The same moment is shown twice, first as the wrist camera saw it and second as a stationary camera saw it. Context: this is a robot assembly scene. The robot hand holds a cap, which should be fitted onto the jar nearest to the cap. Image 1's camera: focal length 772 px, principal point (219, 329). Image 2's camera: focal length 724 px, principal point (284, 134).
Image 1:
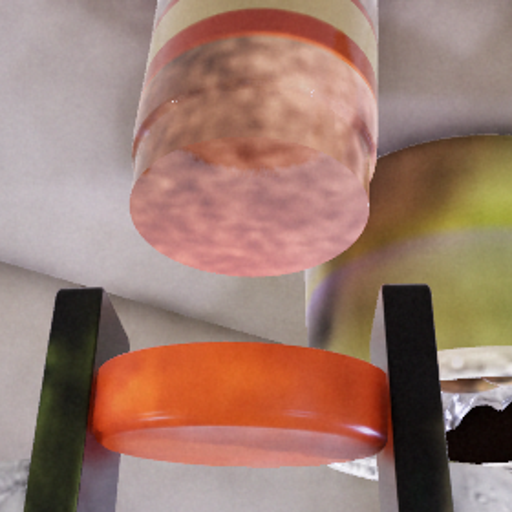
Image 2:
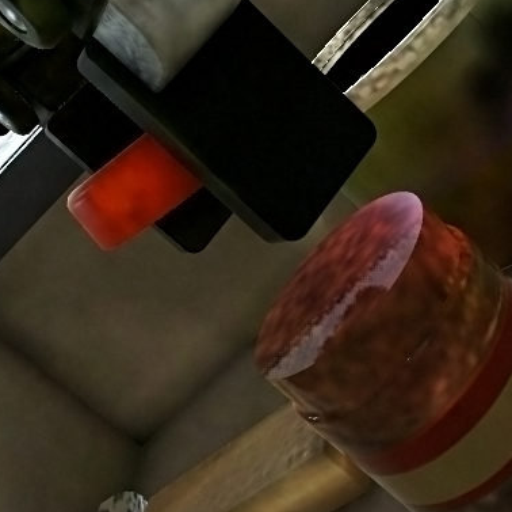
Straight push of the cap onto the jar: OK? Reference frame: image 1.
Not yet. Tilt the cap's back end 9° toward the camera, pivoting on its leading end. Then push it straight on.
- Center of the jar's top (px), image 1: (247, 216)
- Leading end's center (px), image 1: (242, 380)
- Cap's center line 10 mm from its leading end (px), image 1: (240, 447)
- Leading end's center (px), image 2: (210, 164)
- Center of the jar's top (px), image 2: (334, 279)
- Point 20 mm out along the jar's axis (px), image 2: (250, 202)
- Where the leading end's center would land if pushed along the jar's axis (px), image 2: (335, 277)
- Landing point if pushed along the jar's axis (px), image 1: (249, 217)
